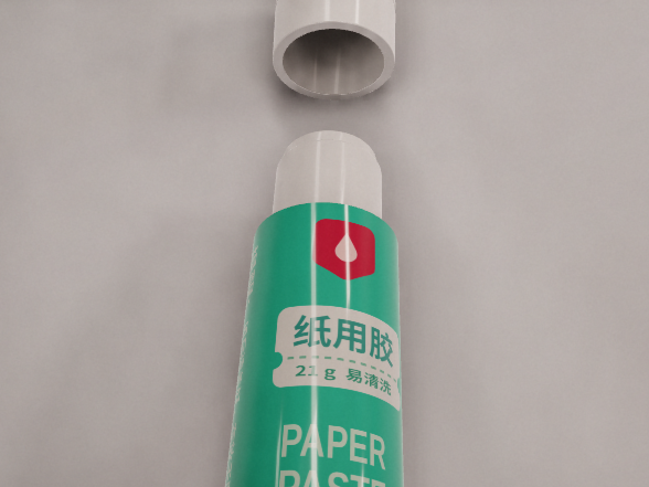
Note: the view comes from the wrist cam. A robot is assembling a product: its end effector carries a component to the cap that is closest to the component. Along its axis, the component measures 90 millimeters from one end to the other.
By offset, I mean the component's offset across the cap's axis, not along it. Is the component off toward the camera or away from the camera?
toward the camera
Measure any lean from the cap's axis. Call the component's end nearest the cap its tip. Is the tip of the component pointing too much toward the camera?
No
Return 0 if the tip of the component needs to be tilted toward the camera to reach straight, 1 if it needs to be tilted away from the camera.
0
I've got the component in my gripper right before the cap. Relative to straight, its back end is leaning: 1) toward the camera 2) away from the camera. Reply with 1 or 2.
1
